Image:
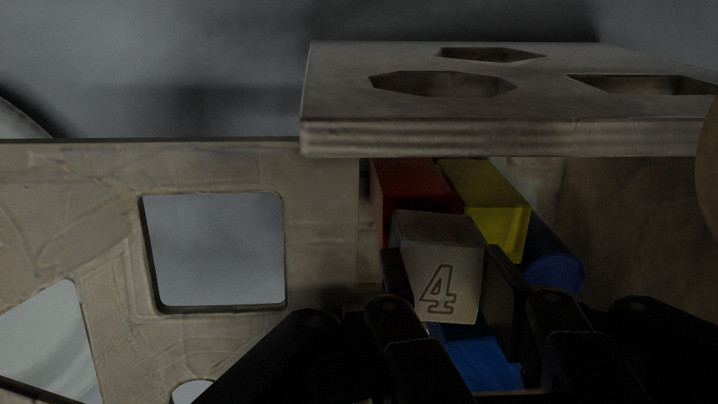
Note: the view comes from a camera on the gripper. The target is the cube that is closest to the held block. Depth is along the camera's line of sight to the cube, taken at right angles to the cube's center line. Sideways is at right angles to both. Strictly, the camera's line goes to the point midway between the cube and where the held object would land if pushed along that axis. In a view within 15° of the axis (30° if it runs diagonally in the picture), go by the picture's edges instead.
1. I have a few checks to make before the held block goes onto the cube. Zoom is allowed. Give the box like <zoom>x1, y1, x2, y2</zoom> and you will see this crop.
<zoom>360, 170, 530, 340</zoom>
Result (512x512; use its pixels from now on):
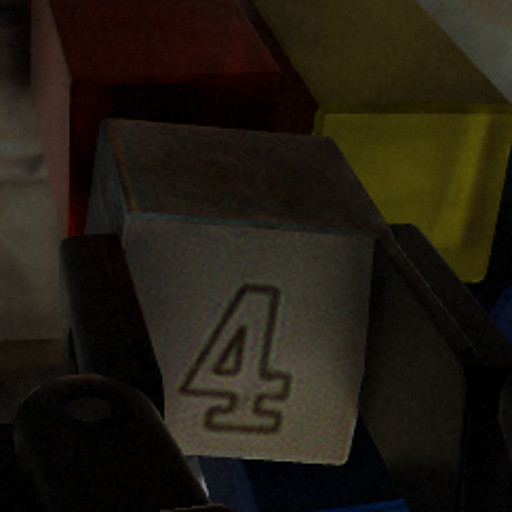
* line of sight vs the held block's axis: 28 degrees
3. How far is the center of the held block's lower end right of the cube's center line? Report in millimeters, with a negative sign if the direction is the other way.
+0.3
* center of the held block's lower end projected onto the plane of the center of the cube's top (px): (176, 172)
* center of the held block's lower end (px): (200, 232)
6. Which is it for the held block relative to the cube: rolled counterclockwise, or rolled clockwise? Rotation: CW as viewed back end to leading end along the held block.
clockwise
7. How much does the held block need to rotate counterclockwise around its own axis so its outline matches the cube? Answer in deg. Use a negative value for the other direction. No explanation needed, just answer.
+7
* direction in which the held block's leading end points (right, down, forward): [-0.04, -0.36, 0.93]
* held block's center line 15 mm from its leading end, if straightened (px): (224, 295)
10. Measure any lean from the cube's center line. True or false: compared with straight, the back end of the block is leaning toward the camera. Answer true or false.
true
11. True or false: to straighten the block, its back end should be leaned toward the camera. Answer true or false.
false
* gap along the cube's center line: 16.7 mm
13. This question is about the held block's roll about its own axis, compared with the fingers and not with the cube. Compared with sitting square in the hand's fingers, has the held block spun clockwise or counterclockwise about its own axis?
clockwise
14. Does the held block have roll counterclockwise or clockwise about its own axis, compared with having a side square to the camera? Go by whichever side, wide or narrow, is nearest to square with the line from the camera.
clockwise
